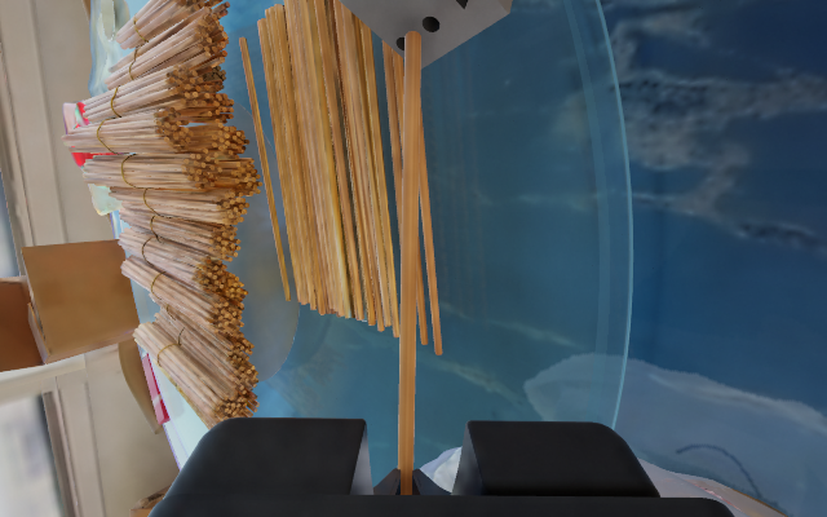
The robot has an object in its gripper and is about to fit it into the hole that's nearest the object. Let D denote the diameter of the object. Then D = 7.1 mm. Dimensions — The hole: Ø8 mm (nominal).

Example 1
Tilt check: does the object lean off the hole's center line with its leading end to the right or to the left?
Left

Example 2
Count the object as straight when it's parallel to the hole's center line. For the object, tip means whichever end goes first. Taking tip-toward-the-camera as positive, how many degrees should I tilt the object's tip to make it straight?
-6 degrees

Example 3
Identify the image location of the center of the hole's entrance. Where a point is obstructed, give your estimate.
(431, 24)

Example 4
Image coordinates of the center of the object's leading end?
(413, 36)

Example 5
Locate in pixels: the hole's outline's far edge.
(428, 31)

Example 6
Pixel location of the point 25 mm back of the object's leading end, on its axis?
(412, 89)

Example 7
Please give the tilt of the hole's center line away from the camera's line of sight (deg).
44°

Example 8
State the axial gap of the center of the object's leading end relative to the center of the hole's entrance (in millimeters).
8.8 mm

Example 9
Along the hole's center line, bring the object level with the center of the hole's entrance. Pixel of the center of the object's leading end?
(417, 20)

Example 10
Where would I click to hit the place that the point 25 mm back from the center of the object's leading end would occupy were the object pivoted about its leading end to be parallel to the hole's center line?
(399, 82)
